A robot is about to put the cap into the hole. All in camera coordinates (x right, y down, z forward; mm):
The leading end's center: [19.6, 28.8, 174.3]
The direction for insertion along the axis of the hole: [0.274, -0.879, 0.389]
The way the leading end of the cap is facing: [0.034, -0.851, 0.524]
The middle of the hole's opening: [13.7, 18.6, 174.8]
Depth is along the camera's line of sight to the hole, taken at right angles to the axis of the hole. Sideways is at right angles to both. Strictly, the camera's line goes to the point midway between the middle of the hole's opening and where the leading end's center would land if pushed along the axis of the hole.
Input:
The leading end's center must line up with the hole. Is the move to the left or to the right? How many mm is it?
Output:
8.3 mm left
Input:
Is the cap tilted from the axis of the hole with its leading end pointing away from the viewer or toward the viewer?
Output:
Away
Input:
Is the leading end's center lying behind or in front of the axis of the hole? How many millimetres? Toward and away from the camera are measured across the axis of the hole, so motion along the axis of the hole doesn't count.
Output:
3.8 mm behind
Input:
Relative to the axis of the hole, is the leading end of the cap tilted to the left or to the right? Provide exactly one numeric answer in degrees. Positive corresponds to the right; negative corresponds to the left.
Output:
-14
